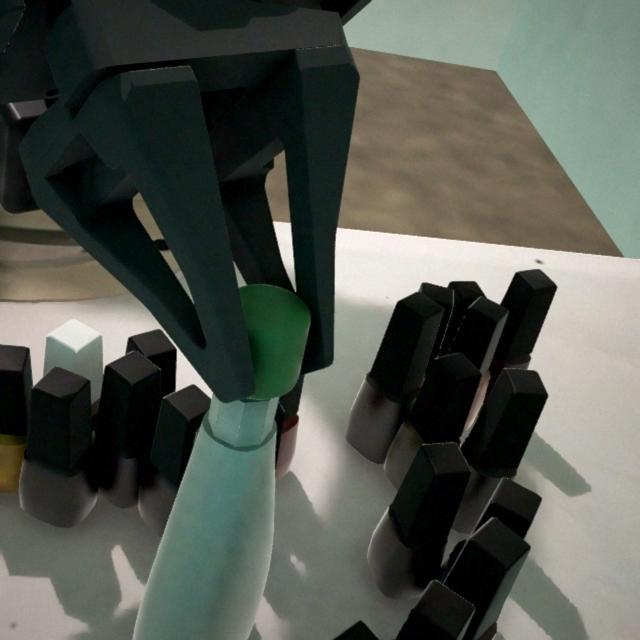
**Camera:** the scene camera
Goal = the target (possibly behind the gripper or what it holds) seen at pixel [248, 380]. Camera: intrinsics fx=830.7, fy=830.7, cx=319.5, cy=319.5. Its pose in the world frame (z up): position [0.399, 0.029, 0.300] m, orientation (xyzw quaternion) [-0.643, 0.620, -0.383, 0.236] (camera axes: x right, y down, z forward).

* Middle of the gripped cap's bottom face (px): (255, 373)
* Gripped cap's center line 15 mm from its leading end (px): (263, 329)
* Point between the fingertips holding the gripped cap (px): (279, 385)
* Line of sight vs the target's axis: 48°
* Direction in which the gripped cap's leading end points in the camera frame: [-0.17, 0.79, 0.59]
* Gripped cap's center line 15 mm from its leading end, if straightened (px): (264, 329)
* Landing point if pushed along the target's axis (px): (253, 384)
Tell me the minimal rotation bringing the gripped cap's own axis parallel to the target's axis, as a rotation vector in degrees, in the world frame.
[1, -1, 0]
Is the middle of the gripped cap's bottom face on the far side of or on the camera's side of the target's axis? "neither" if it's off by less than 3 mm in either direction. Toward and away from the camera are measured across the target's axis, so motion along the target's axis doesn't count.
neither
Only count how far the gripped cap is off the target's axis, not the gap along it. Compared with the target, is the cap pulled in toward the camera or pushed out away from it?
Pulled in
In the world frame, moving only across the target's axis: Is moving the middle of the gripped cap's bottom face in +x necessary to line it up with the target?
Yes
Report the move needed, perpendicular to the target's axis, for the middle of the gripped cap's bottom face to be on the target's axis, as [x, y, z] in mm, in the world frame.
[1.4, 1.2, 0.0]
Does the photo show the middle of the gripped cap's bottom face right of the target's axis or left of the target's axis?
Right
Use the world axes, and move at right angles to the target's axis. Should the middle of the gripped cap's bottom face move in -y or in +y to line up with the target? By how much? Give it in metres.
0.001 m +y
